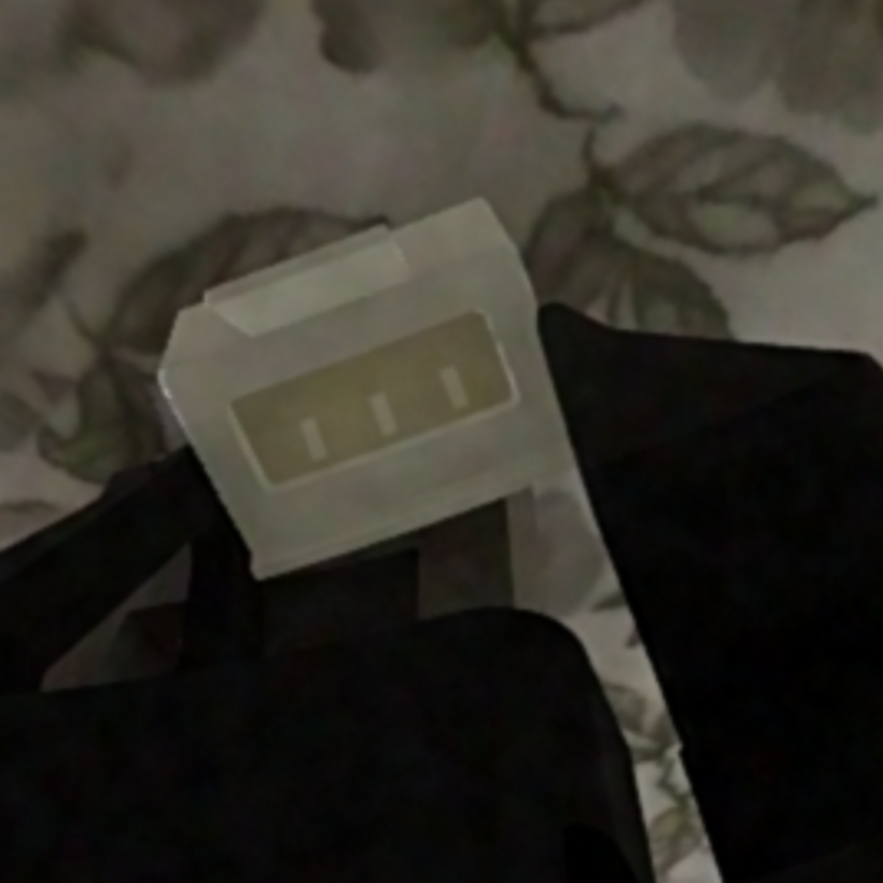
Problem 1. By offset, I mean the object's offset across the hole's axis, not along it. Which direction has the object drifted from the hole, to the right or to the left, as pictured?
It has drifted to the right.
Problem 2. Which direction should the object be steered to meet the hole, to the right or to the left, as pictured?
It should be steered to the left.
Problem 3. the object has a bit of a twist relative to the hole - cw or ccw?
ccw
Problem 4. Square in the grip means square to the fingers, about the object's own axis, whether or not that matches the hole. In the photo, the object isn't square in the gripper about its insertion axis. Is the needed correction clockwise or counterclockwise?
Clockwise
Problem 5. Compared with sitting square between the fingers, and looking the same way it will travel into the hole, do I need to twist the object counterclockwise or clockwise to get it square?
clockwise
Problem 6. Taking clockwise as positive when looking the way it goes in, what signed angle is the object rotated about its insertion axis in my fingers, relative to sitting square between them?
-8°
